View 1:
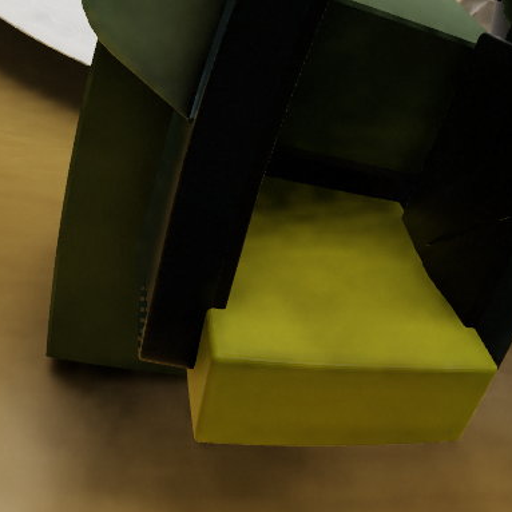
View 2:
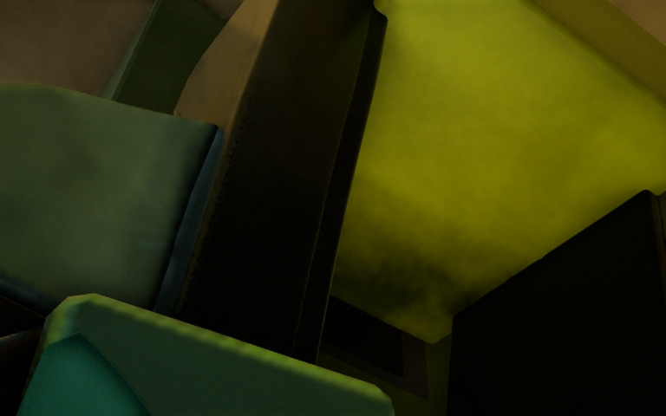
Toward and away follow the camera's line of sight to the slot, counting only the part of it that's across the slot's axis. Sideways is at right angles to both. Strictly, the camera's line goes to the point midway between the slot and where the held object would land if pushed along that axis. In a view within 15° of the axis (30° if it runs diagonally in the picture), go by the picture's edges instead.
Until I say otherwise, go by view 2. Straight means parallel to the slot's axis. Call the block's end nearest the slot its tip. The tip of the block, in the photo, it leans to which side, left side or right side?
left
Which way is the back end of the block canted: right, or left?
It's canted right.
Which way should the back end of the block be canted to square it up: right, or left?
It should be canted left.
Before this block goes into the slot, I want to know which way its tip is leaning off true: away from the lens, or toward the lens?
Away from the lens
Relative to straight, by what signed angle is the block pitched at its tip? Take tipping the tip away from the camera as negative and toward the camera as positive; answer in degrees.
-3°
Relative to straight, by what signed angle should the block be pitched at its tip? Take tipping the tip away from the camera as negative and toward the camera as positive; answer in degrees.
+3°
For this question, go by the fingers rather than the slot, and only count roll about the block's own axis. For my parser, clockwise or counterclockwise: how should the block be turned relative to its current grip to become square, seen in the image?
clockwise
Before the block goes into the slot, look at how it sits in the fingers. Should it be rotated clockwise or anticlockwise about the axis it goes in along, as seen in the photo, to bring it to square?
It should be rotated clockwise.
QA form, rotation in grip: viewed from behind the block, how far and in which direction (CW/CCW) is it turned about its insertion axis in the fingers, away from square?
3° CCW
